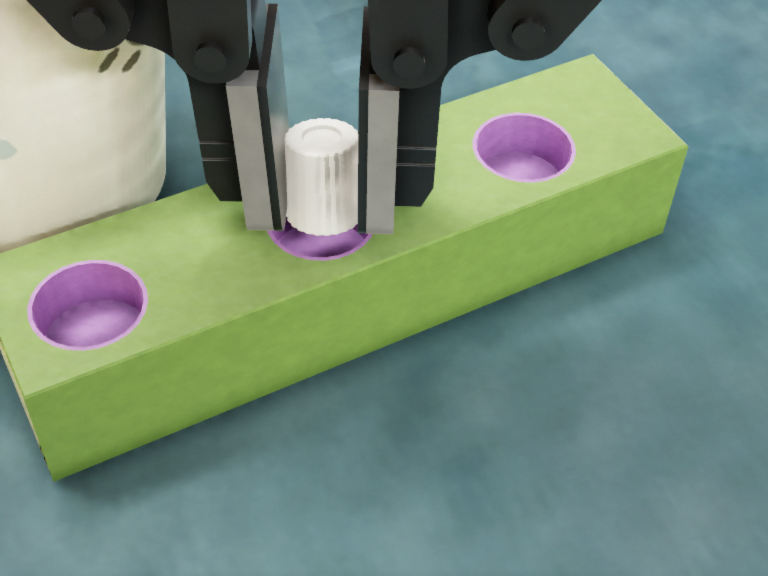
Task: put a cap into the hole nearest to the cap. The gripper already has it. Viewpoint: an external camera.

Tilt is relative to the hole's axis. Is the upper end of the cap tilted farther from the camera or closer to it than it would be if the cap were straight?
farther
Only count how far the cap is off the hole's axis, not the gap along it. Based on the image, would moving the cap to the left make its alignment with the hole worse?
No
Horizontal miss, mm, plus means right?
0.7 mm
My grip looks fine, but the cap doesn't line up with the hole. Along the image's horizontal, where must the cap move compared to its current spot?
To the left of it.
